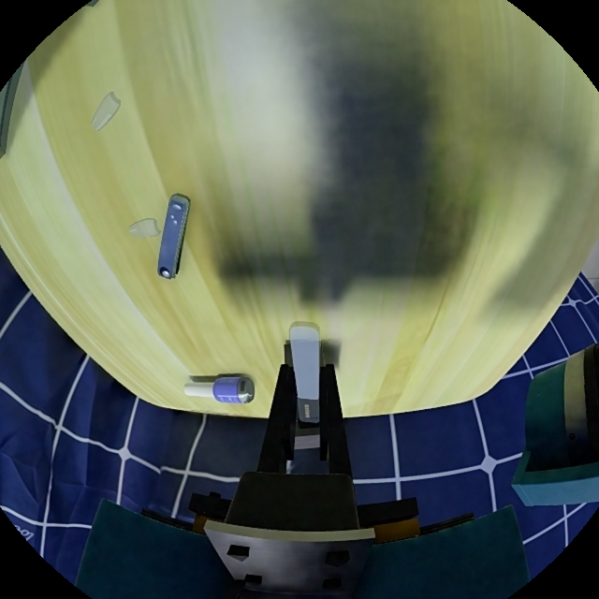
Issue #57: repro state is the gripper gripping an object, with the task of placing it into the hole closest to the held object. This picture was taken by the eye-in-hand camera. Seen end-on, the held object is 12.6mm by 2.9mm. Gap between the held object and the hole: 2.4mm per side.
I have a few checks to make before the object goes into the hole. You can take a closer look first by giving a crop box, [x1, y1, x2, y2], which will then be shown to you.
[260, 360, 360, 460]
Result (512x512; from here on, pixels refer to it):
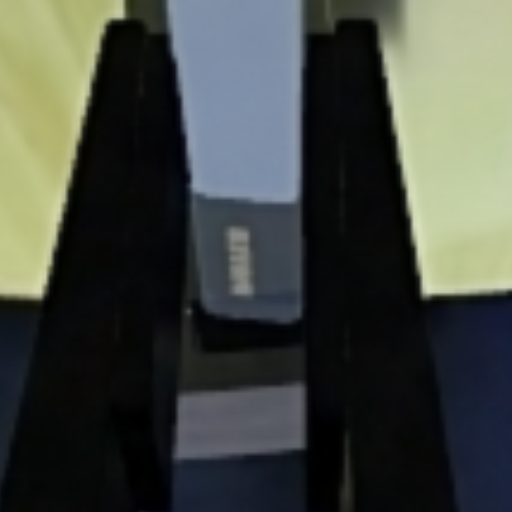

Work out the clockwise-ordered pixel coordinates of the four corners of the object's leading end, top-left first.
(207, 295), (302, 305), (299, 324), (204, 314)

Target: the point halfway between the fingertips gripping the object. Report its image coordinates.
(243, 103)

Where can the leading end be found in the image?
(253, 310)

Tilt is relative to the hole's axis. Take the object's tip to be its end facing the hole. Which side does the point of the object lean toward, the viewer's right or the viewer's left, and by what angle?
The viewer's left, 2°

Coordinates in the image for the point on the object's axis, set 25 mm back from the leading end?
(248, 220)

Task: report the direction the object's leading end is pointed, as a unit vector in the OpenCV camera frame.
[0.05, 0.79, 0.61]

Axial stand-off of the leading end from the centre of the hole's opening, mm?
5.1 mm

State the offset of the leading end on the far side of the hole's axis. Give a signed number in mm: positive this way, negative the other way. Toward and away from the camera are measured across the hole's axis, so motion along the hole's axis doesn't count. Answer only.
0.2

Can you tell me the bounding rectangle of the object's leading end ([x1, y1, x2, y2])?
[204, 295, 302, 324]

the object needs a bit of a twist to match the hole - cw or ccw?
ccw

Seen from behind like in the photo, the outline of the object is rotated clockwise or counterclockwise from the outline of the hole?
clockwise

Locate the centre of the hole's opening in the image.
(256, 322)

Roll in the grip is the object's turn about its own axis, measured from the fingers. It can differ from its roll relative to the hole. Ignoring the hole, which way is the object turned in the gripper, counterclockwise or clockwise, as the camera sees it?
It's turned clockwise in the gripper.

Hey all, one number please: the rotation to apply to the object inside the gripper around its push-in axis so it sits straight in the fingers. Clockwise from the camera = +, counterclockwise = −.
-7°

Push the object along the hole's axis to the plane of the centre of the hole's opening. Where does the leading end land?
(254, 320)

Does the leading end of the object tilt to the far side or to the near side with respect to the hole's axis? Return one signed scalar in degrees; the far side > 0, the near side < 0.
-7

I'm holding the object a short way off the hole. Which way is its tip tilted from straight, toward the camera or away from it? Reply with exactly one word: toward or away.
toward
